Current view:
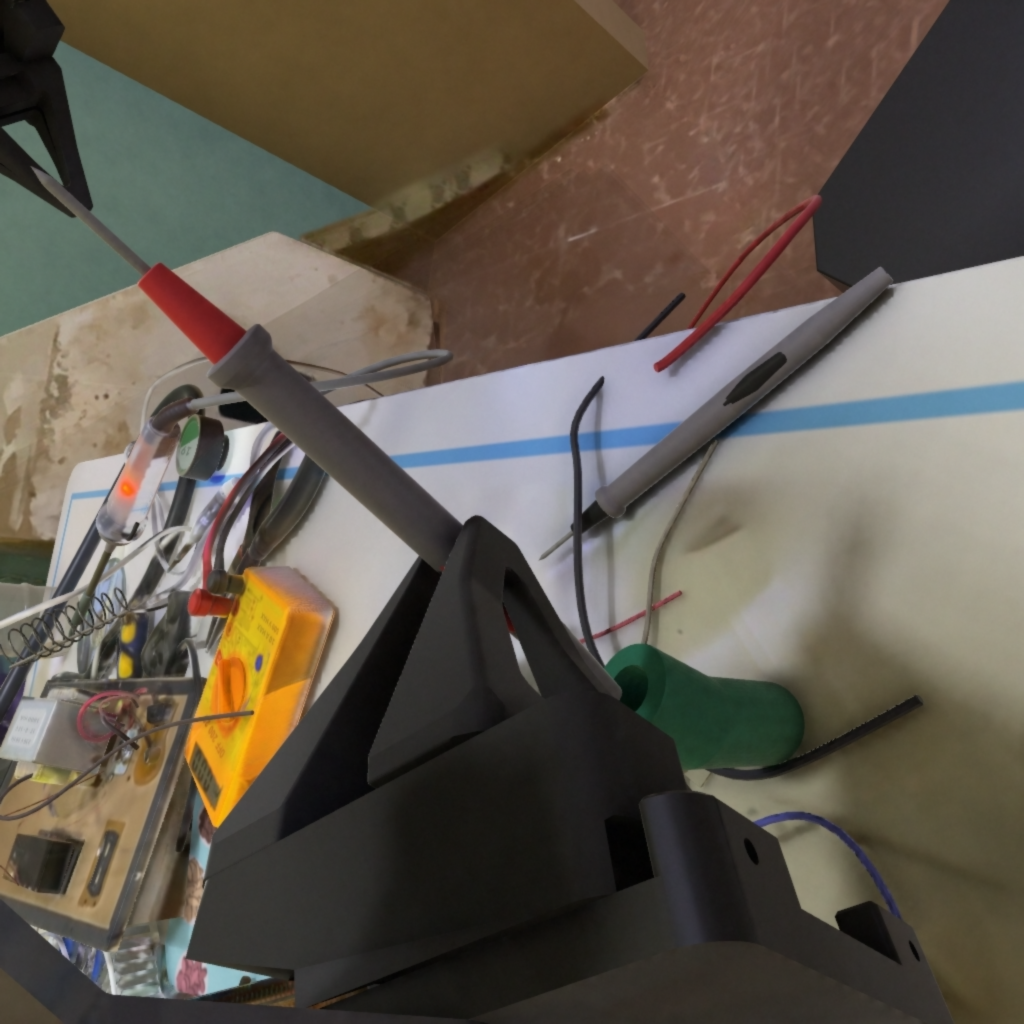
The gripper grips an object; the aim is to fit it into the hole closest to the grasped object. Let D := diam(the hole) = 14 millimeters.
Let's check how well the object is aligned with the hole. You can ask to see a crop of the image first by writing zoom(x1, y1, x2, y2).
zoom(540, 630, 700, 790)
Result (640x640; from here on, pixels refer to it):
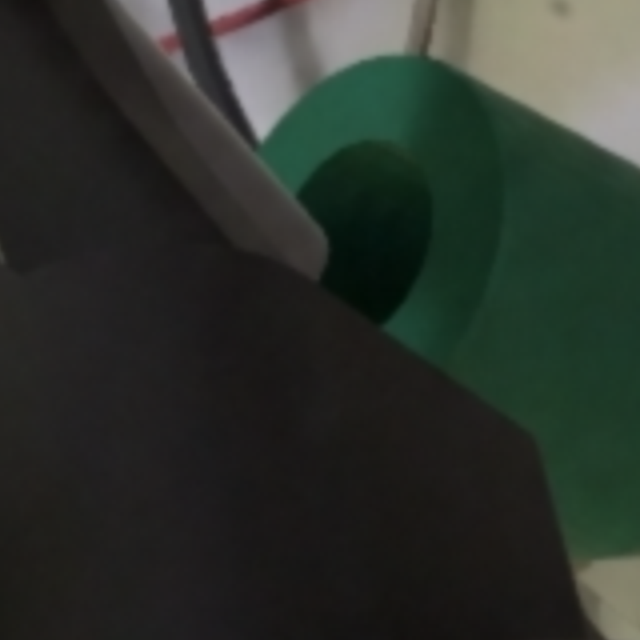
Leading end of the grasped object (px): (291, 267)
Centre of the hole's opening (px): (351, 242)
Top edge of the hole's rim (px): (395, 142)
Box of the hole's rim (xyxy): [274, 139, 432, 347]
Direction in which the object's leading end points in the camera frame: [0.63, 0.63, 0.45]
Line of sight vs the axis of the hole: 49°
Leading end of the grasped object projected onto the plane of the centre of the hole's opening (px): (373, 306)
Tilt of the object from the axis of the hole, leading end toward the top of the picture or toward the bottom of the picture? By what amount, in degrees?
Down, 13°
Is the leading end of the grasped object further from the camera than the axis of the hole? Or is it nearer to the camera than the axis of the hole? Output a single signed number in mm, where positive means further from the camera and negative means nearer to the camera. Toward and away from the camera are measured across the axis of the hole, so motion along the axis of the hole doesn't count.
-4.3
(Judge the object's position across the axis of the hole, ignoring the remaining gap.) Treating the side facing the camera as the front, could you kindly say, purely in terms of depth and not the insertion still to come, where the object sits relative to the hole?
In front of it
